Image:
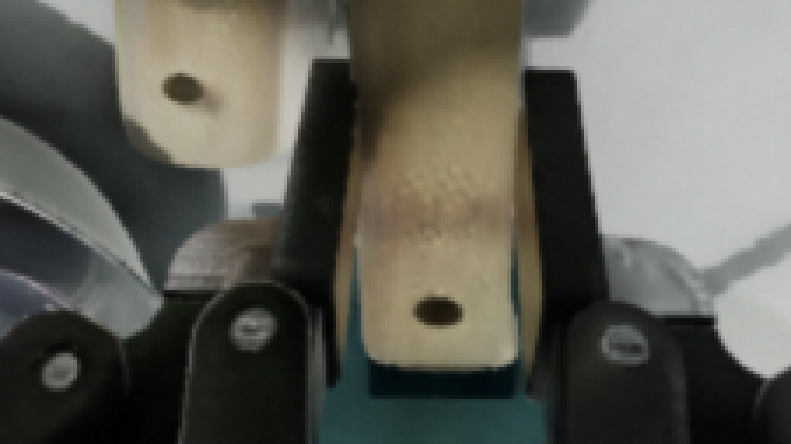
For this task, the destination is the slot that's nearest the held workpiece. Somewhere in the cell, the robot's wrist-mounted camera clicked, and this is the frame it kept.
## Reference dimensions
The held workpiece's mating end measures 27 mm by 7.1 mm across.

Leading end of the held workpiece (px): x=441, y=357
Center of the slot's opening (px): x=442, y=375
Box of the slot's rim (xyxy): [363, 352, 521, 398]
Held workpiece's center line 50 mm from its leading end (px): x=441, y=169
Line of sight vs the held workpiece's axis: 30.5°
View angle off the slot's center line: 27.3°
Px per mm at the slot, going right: 5.6
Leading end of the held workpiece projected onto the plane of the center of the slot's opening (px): x=441, y=365
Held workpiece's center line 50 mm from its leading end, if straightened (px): x=441, y=181
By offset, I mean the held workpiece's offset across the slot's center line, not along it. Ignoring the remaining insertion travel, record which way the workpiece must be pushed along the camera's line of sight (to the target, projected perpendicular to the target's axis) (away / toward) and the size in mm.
Toward, 1.7 mm
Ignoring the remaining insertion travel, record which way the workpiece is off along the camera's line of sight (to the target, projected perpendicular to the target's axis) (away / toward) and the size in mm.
Away, 1.7 mm
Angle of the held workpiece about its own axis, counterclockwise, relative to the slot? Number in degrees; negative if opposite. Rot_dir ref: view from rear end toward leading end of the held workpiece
-1.6
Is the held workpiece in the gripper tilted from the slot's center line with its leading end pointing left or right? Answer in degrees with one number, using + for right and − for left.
0.1
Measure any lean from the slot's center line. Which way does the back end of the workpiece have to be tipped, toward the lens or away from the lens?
Toward the lens
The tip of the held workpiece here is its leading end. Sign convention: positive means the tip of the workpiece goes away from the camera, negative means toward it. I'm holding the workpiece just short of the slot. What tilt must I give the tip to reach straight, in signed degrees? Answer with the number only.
2.4
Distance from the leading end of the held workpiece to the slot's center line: 1.7 mm
